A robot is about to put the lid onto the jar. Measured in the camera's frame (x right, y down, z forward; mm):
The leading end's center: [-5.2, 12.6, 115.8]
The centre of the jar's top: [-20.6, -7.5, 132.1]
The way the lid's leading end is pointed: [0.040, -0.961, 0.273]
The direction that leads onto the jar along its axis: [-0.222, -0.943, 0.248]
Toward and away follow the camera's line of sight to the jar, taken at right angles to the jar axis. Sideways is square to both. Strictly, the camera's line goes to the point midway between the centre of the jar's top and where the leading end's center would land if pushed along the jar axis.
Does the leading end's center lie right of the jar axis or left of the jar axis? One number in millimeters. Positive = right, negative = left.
9.2

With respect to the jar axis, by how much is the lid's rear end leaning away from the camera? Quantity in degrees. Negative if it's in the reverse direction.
-0.4

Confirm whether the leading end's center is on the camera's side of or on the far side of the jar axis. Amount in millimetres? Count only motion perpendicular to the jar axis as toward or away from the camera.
11.2 mm to the camera's side

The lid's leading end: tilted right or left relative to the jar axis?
Right
